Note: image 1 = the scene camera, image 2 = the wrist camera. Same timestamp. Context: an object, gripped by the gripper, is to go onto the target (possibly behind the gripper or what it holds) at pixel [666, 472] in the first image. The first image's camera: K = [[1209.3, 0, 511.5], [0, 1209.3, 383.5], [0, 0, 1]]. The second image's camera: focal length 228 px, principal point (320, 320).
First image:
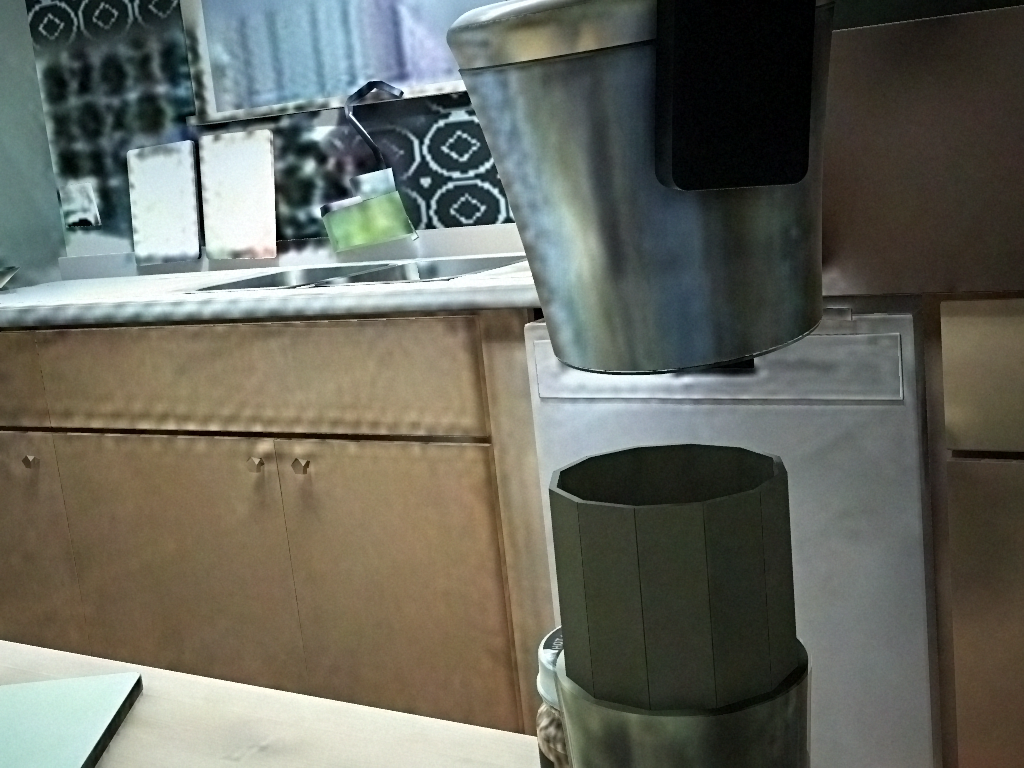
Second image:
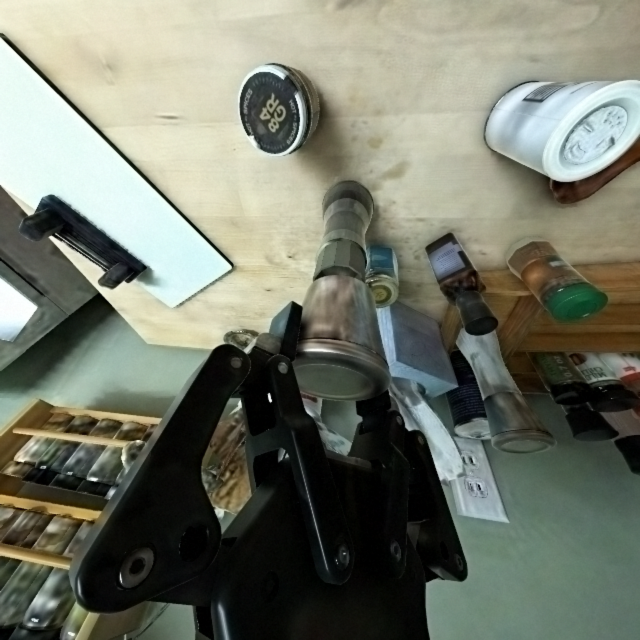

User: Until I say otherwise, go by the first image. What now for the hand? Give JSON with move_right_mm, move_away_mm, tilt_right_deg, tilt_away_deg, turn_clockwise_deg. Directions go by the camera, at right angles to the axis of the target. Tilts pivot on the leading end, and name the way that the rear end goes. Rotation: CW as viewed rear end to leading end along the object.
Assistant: {"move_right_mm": -5.3, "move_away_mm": -5.5, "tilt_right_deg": 4, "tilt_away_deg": 6, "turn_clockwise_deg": 0}
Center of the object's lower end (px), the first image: (685, 332)
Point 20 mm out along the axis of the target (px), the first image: (658, 363)
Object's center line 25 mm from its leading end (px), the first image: (666, 195)
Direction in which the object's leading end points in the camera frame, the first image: [0.18, 0.94, 0.28]
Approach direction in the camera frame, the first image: [0.10, 0.98, 0.19]
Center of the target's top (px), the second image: (338, 287)
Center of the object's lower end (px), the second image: (339, 300)
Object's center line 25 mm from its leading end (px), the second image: (336, 329)
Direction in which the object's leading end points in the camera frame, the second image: [0.14, -0.79, 0.59]
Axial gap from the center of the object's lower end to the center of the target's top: 24.3 mm
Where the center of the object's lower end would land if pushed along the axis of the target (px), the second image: (341, 280)
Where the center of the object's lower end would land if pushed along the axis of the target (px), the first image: (694, 462)
